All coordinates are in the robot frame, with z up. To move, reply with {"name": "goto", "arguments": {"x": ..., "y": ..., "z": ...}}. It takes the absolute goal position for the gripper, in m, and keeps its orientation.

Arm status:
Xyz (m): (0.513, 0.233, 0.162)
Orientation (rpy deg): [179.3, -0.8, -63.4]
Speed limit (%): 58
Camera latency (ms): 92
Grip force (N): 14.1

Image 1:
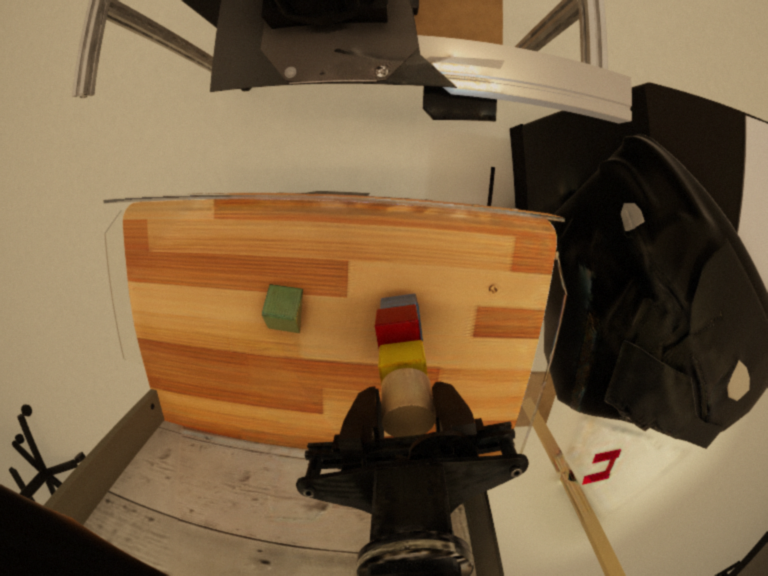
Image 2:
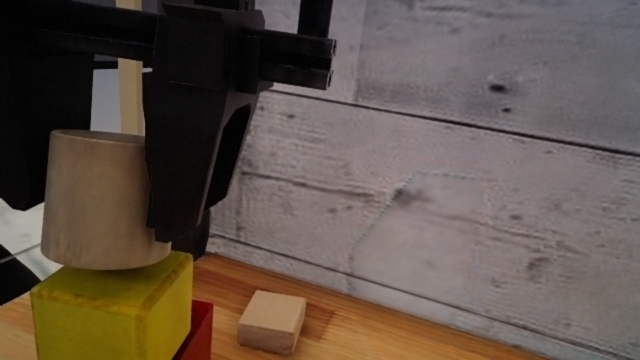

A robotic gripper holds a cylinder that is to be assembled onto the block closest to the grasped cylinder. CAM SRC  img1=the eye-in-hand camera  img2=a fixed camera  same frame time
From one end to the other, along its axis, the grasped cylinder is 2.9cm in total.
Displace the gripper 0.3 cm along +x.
{"name": "goto", "arguments": {"x": 0.516, "y": 0.233, "z": 0.162}}
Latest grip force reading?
14.1 N
